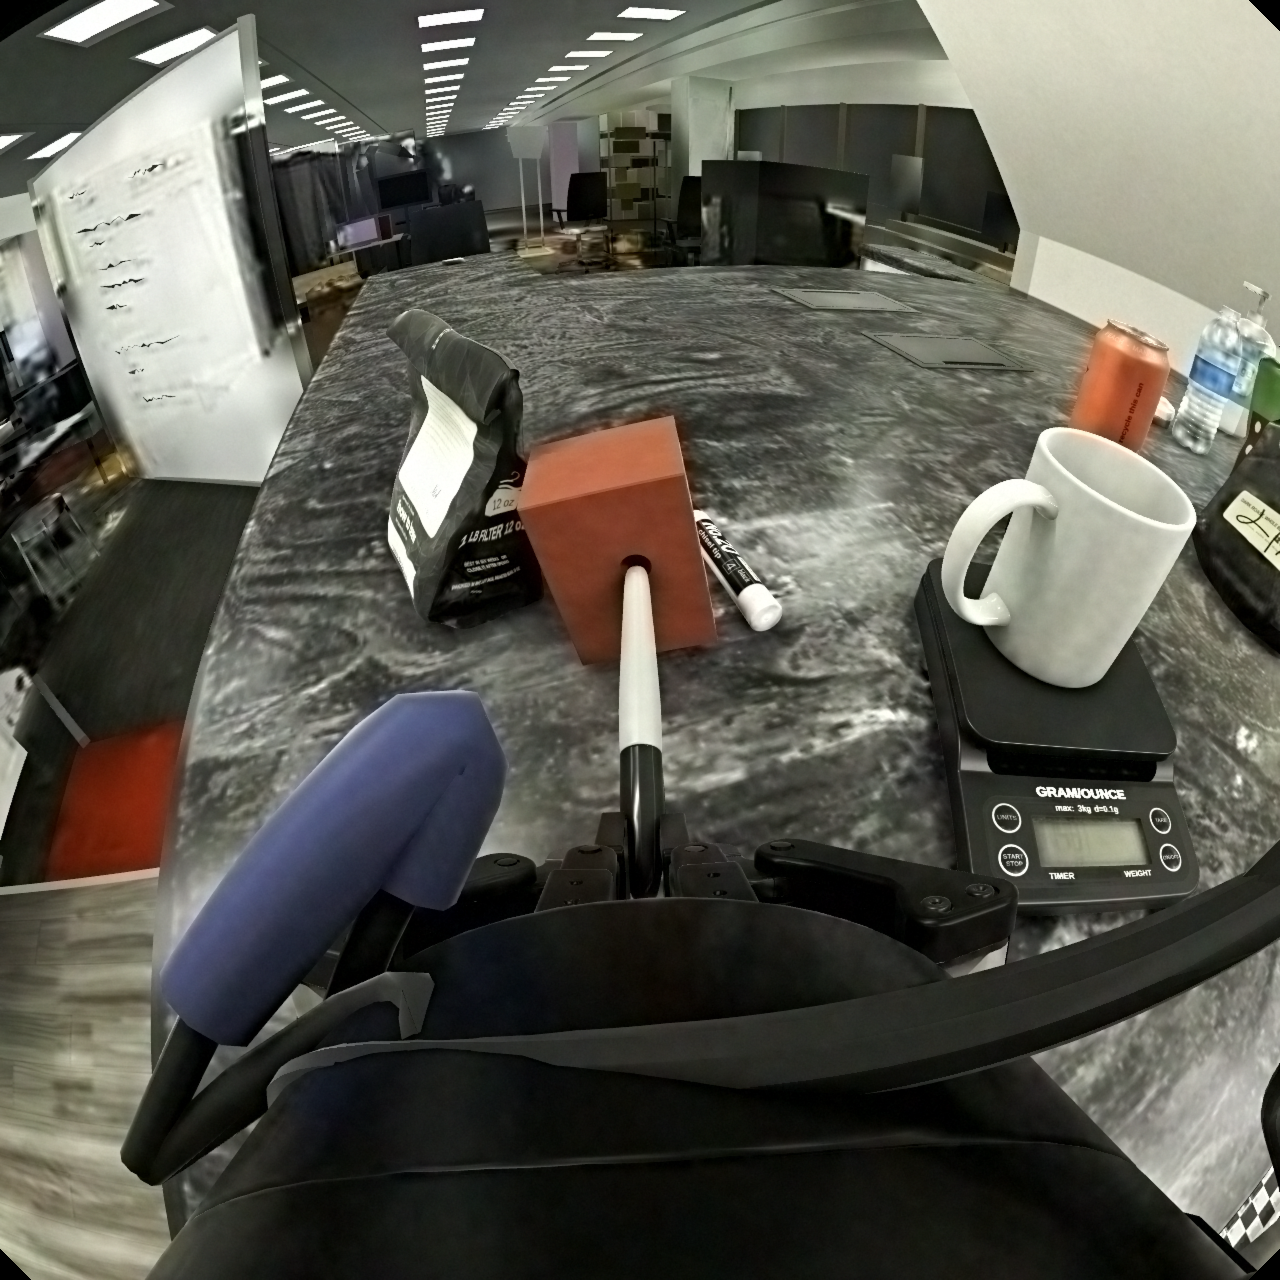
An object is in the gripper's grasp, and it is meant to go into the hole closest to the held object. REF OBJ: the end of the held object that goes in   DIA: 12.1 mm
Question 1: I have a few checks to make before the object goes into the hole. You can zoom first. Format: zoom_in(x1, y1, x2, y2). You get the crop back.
zoom_in(570, 530, 690, 650)
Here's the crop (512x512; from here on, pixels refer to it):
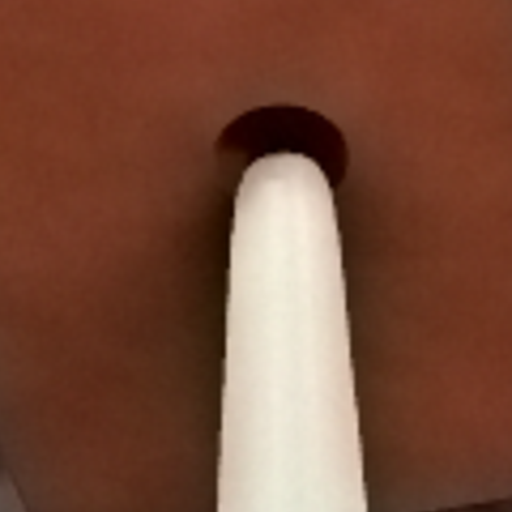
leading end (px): (283, 172)
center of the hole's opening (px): (280, 159)
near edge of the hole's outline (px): (278, 104)
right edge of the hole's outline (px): (349, 156)
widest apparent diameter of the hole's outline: 137 px
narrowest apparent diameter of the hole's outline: 107 px
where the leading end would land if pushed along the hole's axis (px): (283, 161)
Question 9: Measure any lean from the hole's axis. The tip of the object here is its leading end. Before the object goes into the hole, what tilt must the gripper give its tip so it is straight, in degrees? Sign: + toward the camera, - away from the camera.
-4°
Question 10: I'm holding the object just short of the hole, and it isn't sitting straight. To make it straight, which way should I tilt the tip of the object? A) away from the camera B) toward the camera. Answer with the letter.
A
